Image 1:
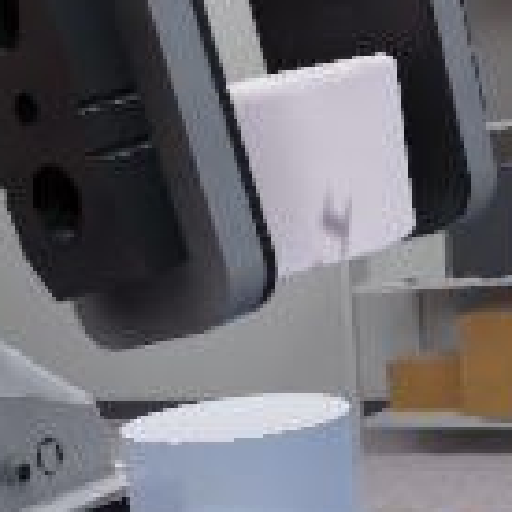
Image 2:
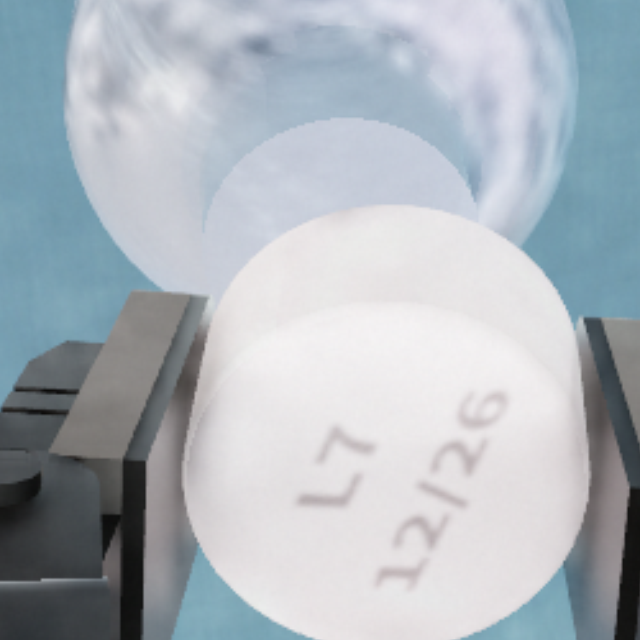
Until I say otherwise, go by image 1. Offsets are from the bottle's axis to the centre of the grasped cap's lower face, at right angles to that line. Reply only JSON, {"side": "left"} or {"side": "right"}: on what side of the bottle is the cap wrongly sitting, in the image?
{"side": "right"}
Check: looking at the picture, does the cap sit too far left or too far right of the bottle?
Too far right
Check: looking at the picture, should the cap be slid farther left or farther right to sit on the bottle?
Farther left
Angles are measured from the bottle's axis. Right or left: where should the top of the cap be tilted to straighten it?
right
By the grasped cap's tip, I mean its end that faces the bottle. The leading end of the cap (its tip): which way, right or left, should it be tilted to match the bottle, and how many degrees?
Left, 4°
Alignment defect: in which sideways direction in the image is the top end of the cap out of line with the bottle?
Left
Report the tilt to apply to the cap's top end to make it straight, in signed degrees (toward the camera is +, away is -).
-5°
